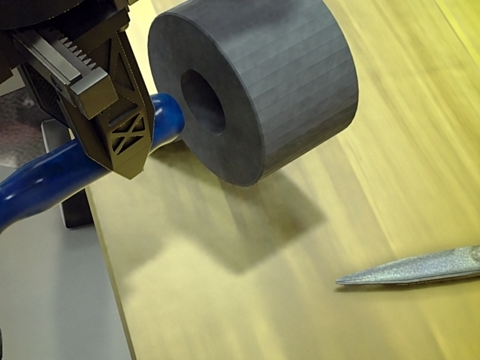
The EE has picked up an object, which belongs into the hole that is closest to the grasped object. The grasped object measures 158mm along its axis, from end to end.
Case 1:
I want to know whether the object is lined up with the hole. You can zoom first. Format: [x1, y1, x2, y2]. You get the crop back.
[0, 0, 290, 290]
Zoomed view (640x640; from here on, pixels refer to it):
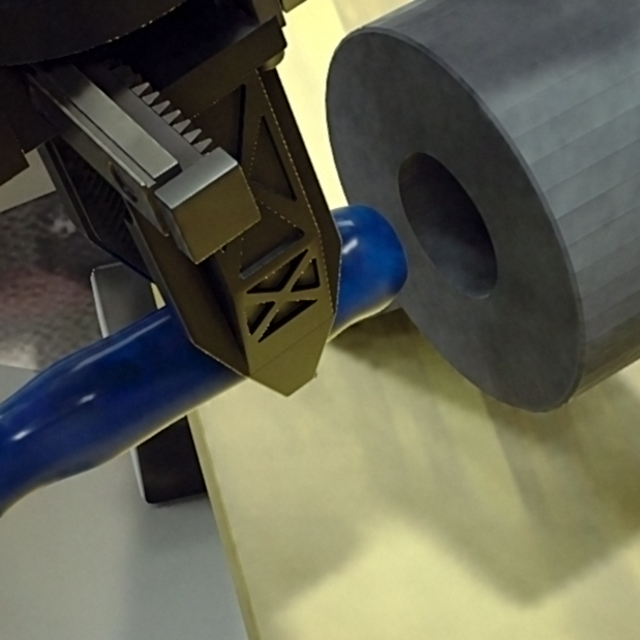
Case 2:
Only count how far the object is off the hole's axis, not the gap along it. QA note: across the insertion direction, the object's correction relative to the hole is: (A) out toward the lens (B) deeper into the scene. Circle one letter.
B
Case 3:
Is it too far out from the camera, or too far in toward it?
Too far in toward the camera, 2.2 mm.
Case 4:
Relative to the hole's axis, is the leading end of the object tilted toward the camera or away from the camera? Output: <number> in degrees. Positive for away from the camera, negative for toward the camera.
0
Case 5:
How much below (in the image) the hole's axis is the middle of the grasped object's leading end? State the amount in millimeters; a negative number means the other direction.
-2.5
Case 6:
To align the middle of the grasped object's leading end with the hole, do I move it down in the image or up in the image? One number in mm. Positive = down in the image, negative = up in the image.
+2.5
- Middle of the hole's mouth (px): (447, 225)
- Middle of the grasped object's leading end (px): (384, 243)
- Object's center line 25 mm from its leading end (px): (261, 312)
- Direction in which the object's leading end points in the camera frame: [0.78, -0.48, 0.40]
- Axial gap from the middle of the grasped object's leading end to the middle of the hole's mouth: 12.6 mm
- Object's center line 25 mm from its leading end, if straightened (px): (261, 311)
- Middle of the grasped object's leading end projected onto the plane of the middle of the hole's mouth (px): (444, 210)
